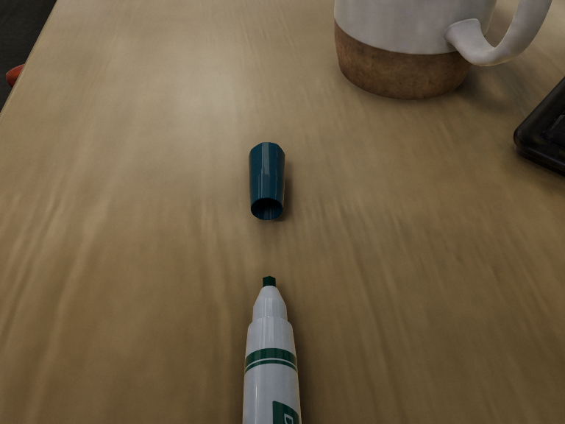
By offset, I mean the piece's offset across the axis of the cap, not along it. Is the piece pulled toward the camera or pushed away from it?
pushed

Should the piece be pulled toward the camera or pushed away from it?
pulled

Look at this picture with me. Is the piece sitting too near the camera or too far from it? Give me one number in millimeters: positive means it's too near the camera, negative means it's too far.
-3.1 mm

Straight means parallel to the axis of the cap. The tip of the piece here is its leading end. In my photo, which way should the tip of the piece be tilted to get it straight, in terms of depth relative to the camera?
Toward the camera

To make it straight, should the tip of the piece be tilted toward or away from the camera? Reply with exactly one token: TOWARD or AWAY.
TOWARD

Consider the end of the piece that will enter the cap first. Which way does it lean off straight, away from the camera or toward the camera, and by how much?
Away from the camera, 3°
